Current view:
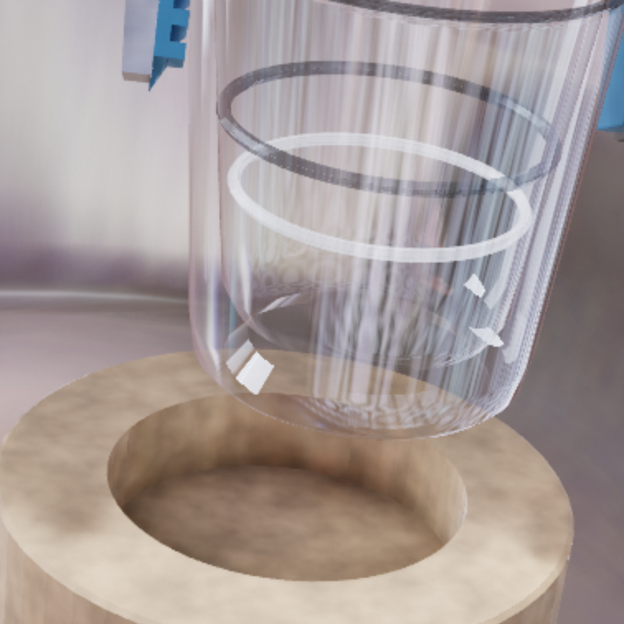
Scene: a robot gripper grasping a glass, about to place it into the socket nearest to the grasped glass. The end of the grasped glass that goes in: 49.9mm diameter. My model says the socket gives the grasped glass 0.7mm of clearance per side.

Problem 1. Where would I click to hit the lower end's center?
[357, 361]
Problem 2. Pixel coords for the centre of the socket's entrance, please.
[289, 479]
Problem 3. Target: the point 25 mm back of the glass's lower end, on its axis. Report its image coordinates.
[379, 200]
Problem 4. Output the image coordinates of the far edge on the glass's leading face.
[364, 292]
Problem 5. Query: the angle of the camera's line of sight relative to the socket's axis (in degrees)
59
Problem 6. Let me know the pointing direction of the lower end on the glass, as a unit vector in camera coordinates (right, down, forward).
[-0.14, 0.88, 0.45]
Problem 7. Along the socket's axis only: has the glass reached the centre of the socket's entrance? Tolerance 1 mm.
no
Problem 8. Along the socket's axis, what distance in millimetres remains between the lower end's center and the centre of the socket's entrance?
16 mm
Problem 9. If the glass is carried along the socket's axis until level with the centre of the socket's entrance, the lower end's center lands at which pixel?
[344, 460]
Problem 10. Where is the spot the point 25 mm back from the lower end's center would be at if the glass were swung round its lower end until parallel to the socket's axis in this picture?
[380, 199]
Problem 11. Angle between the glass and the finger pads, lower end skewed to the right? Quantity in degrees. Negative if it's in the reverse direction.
1
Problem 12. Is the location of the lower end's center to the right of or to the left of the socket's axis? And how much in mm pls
8 mm right
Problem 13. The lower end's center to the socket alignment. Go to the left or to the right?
left
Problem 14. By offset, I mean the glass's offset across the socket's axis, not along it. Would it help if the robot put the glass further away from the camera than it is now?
No
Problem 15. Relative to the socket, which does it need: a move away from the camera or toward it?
toward
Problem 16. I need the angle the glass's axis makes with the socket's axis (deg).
0
